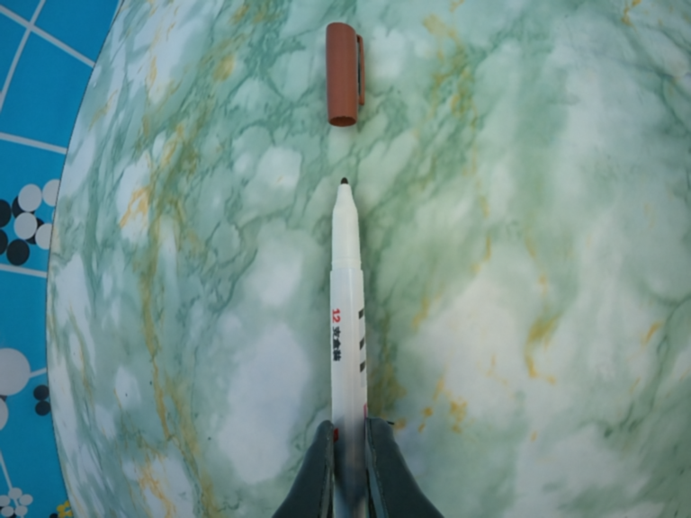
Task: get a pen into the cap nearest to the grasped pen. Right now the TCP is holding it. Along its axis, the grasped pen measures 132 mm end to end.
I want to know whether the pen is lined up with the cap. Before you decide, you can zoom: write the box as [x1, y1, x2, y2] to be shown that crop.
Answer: [220, 110, 410, 300]
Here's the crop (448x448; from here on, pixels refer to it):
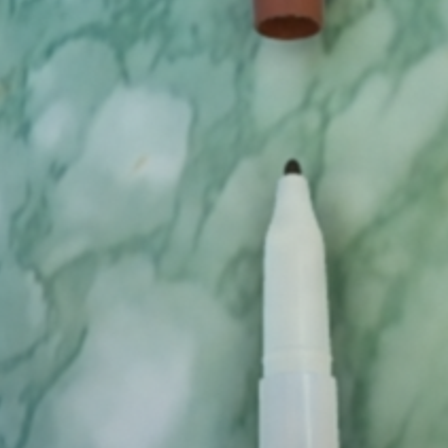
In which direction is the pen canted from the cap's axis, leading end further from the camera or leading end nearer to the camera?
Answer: further
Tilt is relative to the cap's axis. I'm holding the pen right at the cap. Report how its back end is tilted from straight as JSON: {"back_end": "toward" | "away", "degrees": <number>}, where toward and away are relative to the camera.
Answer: {"back_end": "toward", "degrees": 15}
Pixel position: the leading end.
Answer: (292, 159)
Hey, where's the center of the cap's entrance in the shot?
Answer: (288, 27)
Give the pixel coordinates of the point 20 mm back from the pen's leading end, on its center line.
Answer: (295, 289)
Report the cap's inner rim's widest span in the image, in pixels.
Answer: 62
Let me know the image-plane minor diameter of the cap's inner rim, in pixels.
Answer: 23
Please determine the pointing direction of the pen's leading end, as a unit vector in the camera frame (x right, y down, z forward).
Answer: [-0.02, -0.96, 0.27]
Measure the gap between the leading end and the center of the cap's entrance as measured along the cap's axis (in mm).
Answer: 20.8
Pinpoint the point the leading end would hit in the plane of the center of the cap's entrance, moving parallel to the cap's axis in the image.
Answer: (289, 26)
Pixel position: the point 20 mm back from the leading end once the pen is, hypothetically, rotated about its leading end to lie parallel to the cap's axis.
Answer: (294, 297)
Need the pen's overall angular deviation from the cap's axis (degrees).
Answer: 15
